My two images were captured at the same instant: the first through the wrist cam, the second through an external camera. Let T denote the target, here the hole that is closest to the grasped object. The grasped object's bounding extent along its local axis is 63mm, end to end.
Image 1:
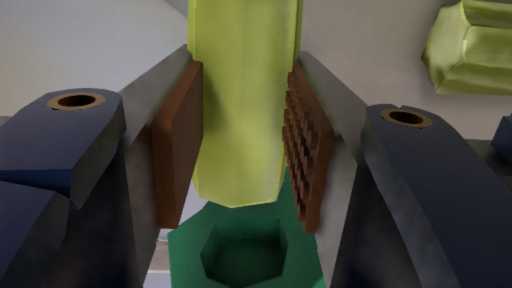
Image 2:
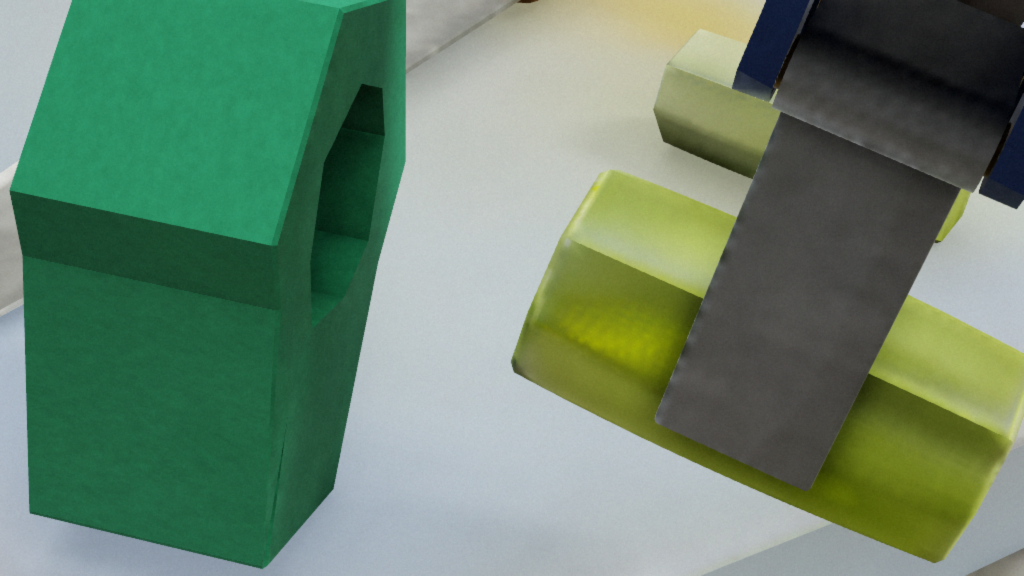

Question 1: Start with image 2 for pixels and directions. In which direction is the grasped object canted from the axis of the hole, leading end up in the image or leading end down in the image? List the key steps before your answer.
Leading end at [562, 259]
50 mm back along its center line: [895, 420]
If it were straight, that would be at [925, 334]
The difference has a component of 89.4 px down in the image
At about 7.44 px/mm, that's 89.4 / 7.44 = 12.0 mm
Its rear end leans asin(12.0 / 50) = 14° that way, so its leading end points up in the image
Answer: up

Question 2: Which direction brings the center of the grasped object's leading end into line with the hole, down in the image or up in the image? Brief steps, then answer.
Leading end at [562, 259], hole at [349, 198]
Gap along the axis ≈ 31.1 mm
Pushed straight in, it lands at [348, 215]
Its miss has a component of 16.5 px down in the image
Scale that way ≈ 7.13 px/mm
Offset = 16.5 / 7.13 = 2.3 mm
Answer: up
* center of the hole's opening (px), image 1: [244, 248]
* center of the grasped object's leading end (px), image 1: [238, 183]
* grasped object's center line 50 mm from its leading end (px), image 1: [248, 22]
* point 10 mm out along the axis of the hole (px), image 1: [243, 231]
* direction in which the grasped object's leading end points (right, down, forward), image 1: [-0.07, 0.90, 0.42]
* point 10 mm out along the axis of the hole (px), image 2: [417, 212]
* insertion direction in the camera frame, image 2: [-0.97, -0.20, 0.15]
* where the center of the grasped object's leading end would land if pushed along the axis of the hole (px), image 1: [244, 242]
